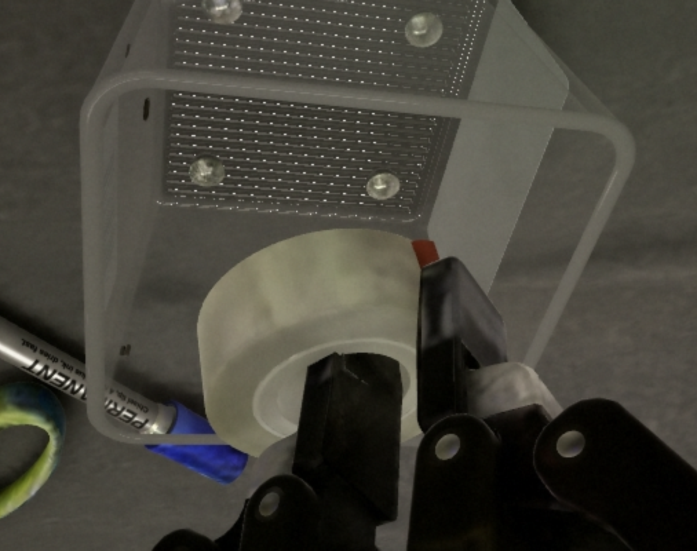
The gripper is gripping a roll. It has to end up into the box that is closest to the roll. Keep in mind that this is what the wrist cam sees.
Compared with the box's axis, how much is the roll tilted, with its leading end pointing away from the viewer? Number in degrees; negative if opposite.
-6
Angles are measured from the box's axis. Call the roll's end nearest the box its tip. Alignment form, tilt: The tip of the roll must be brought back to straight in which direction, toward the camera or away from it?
The tip must be brought back 6° away from the camera.
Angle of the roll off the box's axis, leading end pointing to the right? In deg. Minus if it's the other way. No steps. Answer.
-3
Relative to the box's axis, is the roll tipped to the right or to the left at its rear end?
Right
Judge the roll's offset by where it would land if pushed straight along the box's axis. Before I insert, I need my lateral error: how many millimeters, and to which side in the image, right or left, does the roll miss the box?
1.9 mm, left
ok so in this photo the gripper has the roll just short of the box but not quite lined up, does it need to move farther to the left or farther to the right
farther to the right
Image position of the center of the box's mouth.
(339, 302)
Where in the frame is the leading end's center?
(331, 313)
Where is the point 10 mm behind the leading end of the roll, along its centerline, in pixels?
(340, 352)
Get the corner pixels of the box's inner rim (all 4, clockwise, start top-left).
(99, 83), (633, 135), (489, 439), (103, 436)
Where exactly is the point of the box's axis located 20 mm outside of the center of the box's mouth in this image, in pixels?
(350, 376)
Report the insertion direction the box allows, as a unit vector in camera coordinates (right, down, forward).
[-0.14, -0.69, 0.71]
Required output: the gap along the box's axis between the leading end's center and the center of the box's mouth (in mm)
2.9
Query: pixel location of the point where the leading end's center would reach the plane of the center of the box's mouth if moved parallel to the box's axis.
(330, 303)
